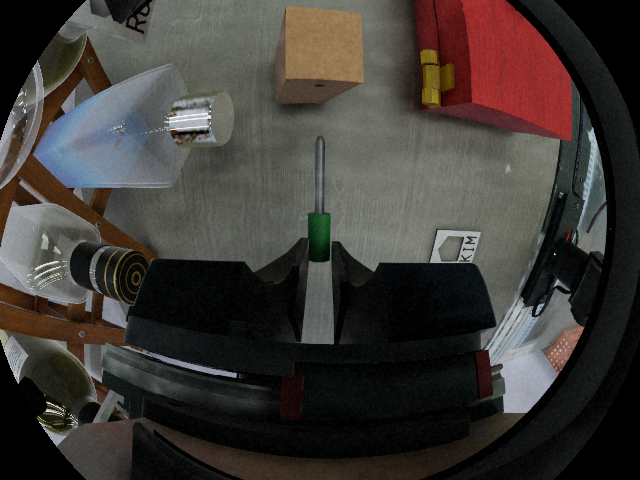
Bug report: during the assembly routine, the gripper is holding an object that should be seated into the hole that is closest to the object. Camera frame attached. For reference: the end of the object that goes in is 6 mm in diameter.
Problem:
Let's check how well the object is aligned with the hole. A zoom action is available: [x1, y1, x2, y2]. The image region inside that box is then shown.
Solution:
[230, 40, 380, 190]
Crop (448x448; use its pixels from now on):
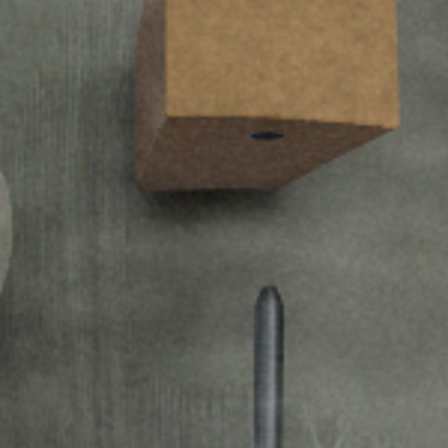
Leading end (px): (269, 286)
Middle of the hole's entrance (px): (267, 136)
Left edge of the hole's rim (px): (249, 136)
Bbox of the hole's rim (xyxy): [250, 132, 285, 139]
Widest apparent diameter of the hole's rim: 35 px
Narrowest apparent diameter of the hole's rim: 7 px
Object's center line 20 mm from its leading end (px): (268, 381)
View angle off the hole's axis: 77 deg
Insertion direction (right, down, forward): [-0.01, -0.90, -0.43]
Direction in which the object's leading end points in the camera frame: [0.01, -0.97, -0.25]
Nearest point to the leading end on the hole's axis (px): (269, 286)
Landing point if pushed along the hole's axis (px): (267, 136)
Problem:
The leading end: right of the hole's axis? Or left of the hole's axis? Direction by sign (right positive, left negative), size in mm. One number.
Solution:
0
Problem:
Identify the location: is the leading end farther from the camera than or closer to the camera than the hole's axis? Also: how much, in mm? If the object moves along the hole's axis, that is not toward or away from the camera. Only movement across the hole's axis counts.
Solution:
Unclear from this view: probably between 10 mm closer and 2 mm farther. A closer look or another angle would help.
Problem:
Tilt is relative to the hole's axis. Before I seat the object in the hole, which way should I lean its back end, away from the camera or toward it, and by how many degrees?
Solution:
Away from the camera, by 11 degrees.
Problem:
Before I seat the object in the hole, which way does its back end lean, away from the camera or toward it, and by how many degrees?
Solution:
Toward the camera, by 11 degrees.
